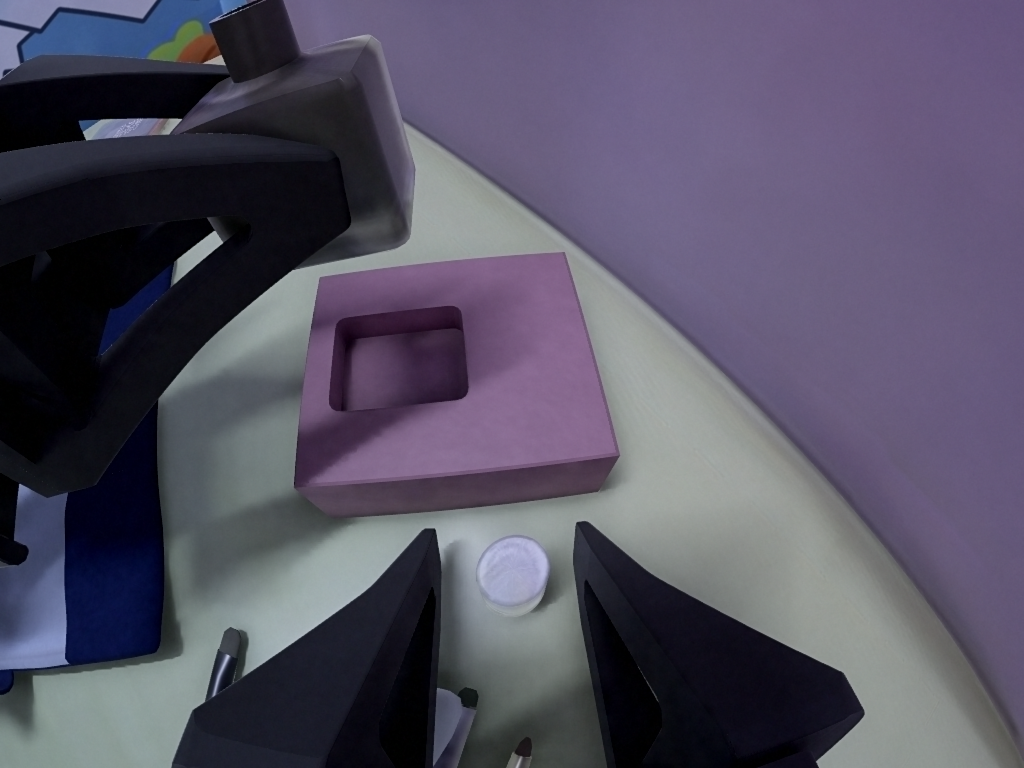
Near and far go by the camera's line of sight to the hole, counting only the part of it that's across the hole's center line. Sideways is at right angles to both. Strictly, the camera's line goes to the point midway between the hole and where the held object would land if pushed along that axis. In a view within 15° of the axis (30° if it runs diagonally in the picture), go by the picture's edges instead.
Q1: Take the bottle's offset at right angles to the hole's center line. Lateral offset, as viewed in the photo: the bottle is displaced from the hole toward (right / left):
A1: Left

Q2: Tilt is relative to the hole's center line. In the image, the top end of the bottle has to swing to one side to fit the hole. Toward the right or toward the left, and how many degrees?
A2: Toward the right, 4°

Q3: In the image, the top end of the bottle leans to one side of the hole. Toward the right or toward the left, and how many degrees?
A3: Toward the left, 4°

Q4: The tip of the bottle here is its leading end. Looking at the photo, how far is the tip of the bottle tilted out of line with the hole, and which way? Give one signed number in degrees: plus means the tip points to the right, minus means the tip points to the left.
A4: 4°

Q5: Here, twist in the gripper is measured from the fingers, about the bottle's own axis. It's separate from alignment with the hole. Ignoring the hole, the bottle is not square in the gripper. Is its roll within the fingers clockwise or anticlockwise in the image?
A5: Clockwise

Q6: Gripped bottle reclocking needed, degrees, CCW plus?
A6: +12°
